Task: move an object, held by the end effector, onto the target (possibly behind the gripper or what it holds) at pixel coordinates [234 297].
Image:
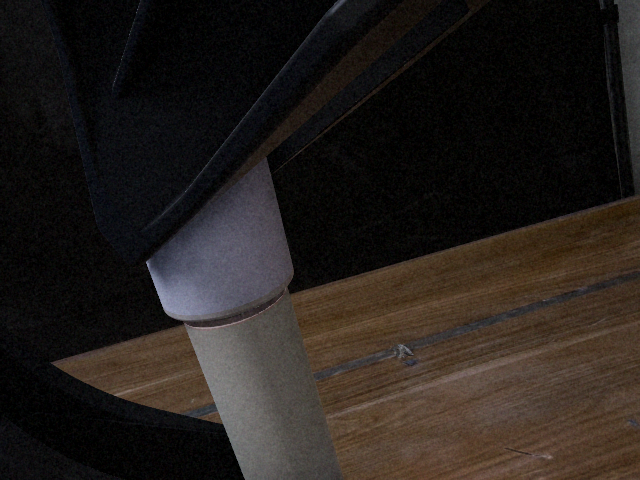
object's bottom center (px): (230, 287)
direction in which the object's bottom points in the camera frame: [0.20, 0.92, 0.33]
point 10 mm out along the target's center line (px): (222, 261)
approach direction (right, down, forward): [0.24, 0.92, 0.32]
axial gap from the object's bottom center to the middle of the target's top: 1.6 mm
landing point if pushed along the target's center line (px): (232, 293)
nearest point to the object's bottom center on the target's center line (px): (232, 292)
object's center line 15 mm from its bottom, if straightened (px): (212, 233)
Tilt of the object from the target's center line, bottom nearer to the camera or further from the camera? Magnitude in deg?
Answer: 1.4° further
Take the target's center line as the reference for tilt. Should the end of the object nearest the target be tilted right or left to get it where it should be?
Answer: right
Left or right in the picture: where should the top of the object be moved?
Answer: Left
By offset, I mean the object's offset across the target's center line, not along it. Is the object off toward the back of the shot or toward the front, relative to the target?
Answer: Toward the back
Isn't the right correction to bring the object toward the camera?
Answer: Yes
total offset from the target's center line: 3.4 mm
